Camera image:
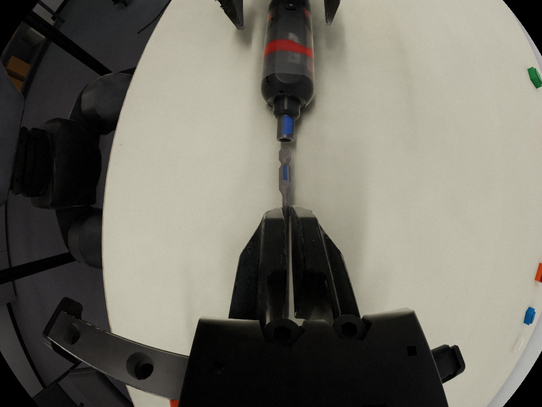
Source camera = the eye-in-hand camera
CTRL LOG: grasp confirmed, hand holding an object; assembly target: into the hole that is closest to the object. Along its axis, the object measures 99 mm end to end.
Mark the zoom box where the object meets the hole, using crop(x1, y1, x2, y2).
crop(240, 100, 340, 200)
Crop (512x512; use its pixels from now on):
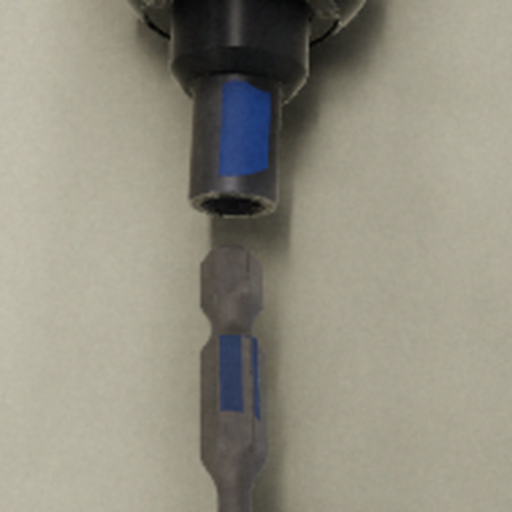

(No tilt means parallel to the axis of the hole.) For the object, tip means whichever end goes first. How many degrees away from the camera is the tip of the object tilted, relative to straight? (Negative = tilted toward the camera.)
22°

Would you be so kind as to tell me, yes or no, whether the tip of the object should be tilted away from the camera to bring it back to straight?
No

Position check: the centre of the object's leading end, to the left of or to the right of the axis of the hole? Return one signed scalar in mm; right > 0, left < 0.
0.0

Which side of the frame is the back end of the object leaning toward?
Right

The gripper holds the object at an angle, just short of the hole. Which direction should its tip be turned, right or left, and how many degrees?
Right, 3 degrees

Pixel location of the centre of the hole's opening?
[232, 206]

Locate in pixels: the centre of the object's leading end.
[230, 257]

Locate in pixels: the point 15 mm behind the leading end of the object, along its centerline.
[232, 371]

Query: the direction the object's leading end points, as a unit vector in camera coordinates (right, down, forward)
[0.02, -0.93, 0.37]

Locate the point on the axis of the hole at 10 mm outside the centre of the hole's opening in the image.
[228, 290]

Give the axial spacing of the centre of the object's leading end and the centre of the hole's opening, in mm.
6.3

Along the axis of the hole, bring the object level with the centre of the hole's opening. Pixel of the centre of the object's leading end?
[233, 204]
